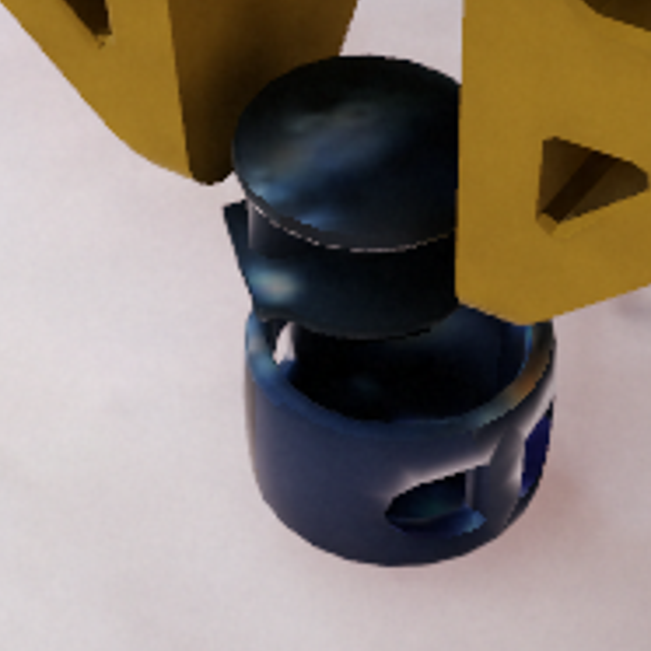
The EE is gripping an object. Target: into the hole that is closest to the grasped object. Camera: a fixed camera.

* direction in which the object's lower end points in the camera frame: [-0.07, 0.72, 0.69]

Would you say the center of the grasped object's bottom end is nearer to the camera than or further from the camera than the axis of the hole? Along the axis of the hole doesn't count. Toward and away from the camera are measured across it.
further
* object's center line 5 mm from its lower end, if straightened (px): (362, 169)

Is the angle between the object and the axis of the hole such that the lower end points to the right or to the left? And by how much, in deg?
2° left
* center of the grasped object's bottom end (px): (362, 246)

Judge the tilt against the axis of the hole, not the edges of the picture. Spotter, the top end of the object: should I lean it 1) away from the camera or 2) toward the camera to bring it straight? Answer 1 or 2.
1
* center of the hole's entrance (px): (400, 326)
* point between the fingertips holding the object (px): (394, 195)
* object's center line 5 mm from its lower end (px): (366, 174)
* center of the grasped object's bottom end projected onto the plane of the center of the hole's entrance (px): (362, 291)
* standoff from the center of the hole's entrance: 3 mm
